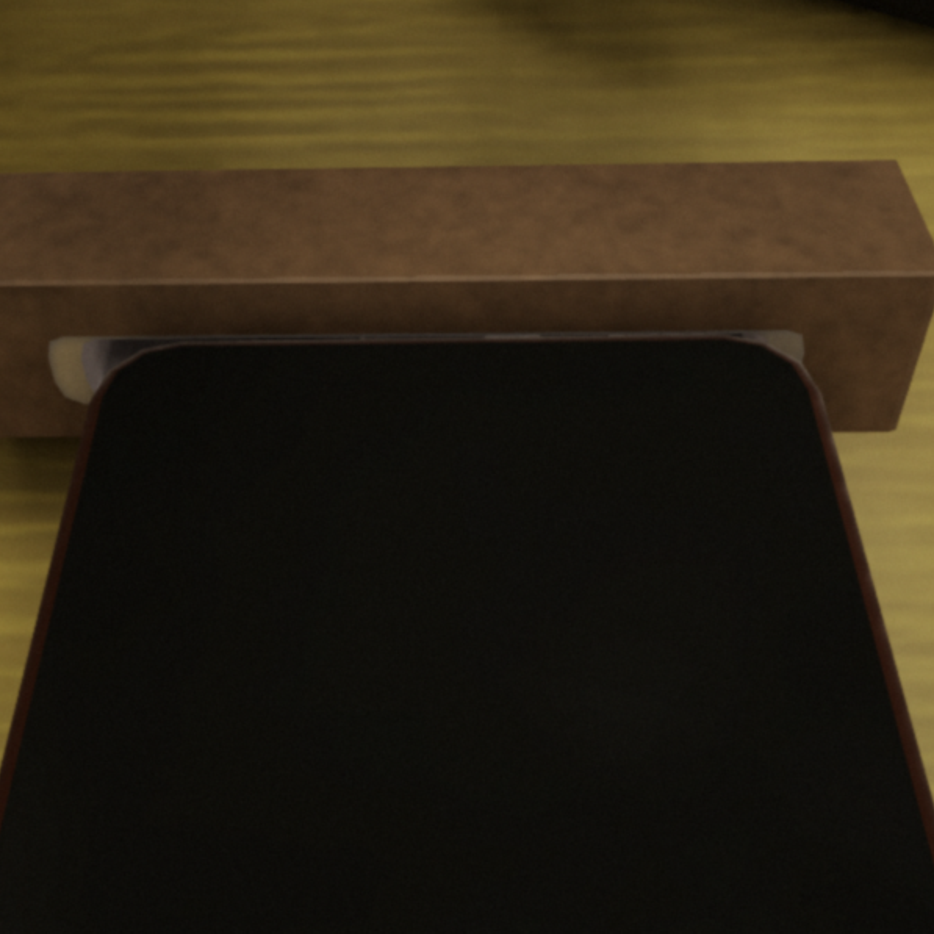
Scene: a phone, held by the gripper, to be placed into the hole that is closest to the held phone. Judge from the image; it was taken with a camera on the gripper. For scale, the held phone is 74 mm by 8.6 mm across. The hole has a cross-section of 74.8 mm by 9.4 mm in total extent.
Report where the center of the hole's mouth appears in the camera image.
(421, 368)

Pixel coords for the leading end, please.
(449, 356)

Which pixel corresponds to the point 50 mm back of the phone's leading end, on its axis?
(454, 809)

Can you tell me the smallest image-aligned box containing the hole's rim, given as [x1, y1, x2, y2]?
[76, 333, 774, 401]

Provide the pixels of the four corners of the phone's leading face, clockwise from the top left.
(138, 334), (768, 326), (756, 378), (151, 385)

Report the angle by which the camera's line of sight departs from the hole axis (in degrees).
44 deg

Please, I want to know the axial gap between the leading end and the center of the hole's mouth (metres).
0.002 m

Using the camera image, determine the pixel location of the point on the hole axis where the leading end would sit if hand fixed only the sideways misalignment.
(421, 383)

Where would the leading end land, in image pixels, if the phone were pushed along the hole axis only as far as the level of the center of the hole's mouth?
(449, 342)

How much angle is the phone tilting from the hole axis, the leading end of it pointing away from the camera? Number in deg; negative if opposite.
-3

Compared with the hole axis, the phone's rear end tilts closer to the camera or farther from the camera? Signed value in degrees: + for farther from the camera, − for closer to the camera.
+3

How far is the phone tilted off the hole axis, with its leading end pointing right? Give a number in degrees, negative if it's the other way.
0

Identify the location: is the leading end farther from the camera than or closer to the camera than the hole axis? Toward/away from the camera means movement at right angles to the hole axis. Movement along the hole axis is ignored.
Closer

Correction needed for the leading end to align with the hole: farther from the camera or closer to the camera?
Farther

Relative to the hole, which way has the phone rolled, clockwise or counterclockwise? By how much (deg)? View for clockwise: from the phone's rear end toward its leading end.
Counterclockwise, 1 deg

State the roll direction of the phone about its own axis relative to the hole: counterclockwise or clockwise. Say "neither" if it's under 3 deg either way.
neither
